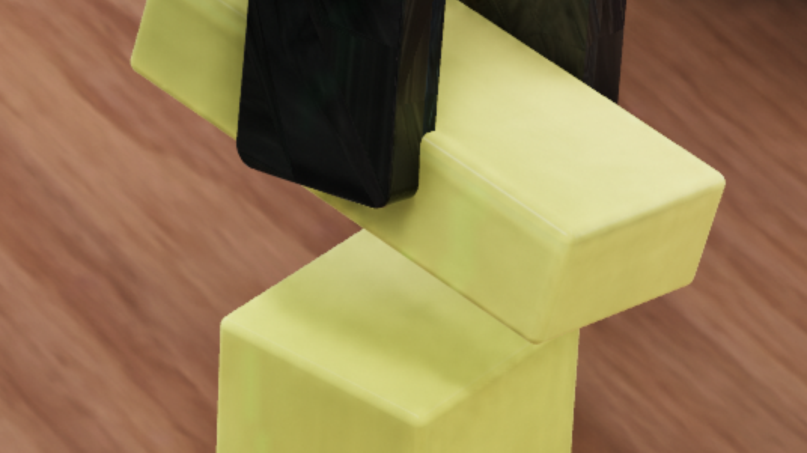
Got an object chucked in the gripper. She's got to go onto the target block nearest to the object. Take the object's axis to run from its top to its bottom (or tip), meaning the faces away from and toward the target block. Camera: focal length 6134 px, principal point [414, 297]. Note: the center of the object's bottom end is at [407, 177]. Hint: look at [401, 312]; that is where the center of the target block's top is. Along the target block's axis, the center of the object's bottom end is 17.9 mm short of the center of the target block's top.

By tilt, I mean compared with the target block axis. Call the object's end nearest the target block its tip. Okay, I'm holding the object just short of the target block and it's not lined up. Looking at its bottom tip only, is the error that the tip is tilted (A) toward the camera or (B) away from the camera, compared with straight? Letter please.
A
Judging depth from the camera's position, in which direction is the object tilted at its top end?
Away from the camera's position
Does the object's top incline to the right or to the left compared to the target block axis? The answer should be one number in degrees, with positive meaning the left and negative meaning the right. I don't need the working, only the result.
-14
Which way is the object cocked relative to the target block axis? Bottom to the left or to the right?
Left
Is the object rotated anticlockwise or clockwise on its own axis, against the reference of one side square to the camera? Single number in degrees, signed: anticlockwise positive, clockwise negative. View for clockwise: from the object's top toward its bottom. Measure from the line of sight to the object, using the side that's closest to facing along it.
-31
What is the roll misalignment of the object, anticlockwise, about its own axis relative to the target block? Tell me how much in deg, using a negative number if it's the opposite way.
-1
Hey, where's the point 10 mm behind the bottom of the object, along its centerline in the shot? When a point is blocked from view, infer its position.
[433, 100]
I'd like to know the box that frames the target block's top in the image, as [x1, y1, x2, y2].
[214, 206, 587, 424]
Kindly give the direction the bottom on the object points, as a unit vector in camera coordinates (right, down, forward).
[-0.28, 0.83, 0.49]
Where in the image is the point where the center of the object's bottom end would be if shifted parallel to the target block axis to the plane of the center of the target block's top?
[401, 311]
